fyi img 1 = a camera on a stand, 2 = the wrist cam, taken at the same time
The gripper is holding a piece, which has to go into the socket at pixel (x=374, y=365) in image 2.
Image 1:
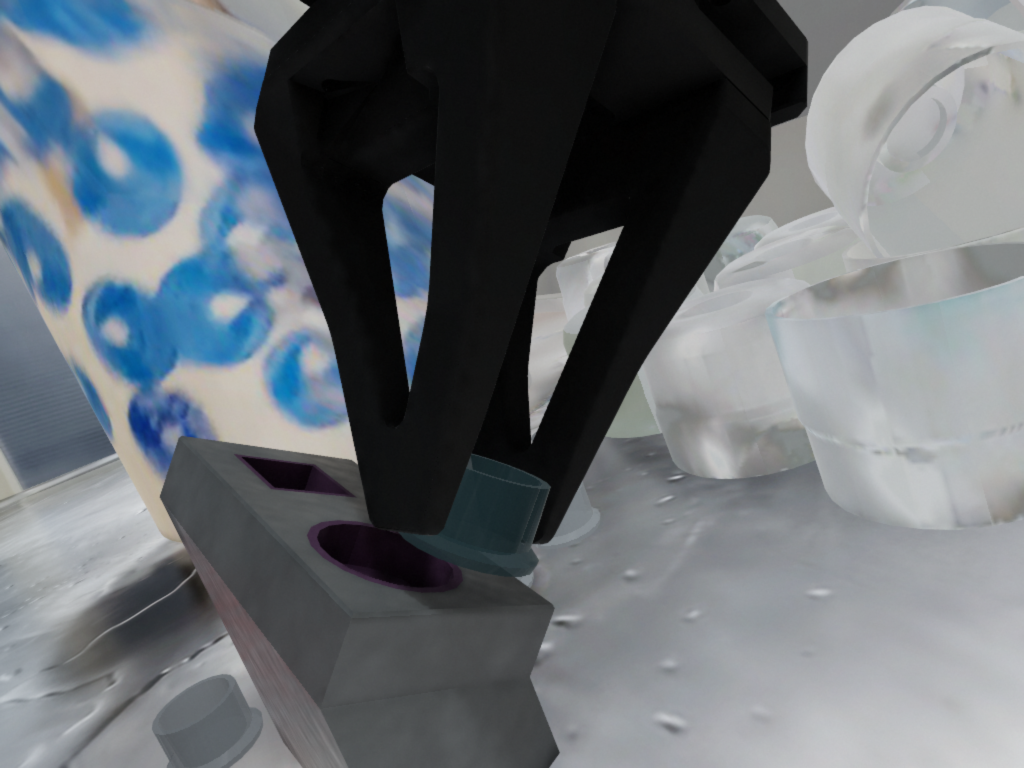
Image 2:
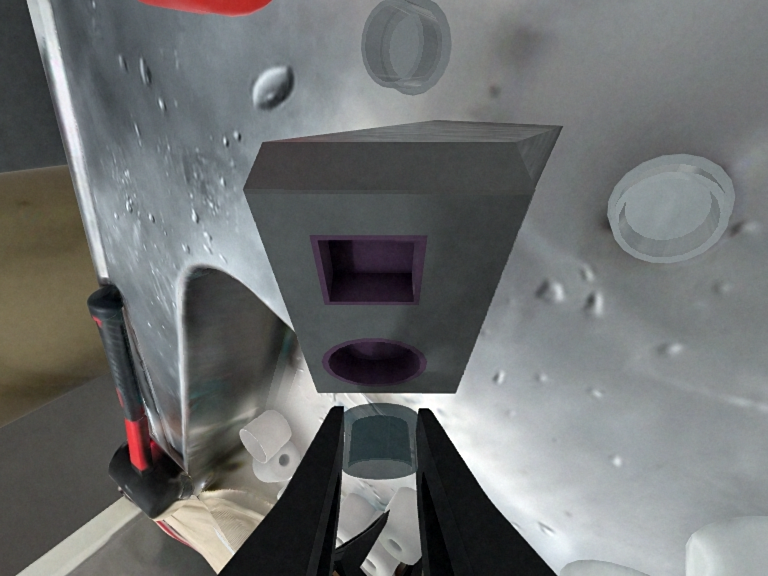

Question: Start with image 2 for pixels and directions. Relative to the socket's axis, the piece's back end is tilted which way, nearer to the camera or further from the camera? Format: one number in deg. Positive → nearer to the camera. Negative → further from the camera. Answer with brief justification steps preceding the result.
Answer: If it were straight, the piece would be seen about 71° from end-on
It's seen about 68° from end-on
Its back end leans 71 - 68 = 3° nearer to the camera, so its leading end points further from the camera
So: 3

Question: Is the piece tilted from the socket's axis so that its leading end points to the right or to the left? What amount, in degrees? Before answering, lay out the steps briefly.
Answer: Leading end at (380, 419)
10 mm back along its center line: (380, 457)
If it were straight, that would be at (379, 457)
The difference has a component of 0.4 px to the right
At about 3.81 px/mm, that's 0.4 / 3.81 = 0.1 mm
Its back end leans asin(0.1 / 10) = 1° that way, so its leading end points to the left
So: Left, 1°

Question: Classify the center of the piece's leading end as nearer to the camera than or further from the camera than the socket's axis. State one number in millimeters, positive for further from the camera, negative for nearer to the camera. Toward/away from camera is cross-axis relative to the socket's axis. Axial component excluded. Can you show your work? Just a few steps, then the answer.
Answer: Image 2: leading end at (380, 419), socket at (374, 365)
Image 1: leading end at (465, 547), socket at (386, 553)
Let g be the gap along the axis, d the offset away from image 2's camera, and s the offset to the right in image 2
s ≈ 1.8 mm
In image 2 it looks 14.8 mm out along the axis: 0.89 g + 0.45 d = 14.8
In image 1 it looks 4.5 mm out along the axis: 0.94 g - 0.26 d + 0.21 s = 4.5
Solving: g = 8.7 mm, d = 15.7 mm
So: 15.7

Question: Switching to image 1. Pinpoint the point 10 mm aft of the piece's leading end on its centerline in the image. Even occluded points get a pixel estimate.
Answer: (485, 485)

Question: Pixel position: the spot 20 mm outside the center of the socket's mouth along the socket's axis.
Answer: (425, 443)

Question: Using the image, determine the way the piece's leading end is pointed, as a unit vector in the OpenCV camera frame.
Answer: [-0.31, 0.95, 0.01]

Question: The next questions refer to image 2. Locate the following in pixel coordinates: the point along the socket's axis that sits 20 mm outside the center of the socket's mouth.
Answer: (372, 445)

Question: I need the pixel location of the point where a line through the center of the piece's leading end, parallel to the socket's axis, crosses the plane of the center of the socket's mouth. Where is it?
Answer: (380, 389)

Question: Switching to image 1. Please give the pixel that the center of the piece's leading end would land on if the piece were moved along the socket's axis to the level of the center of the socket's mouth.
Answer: (447, 599)
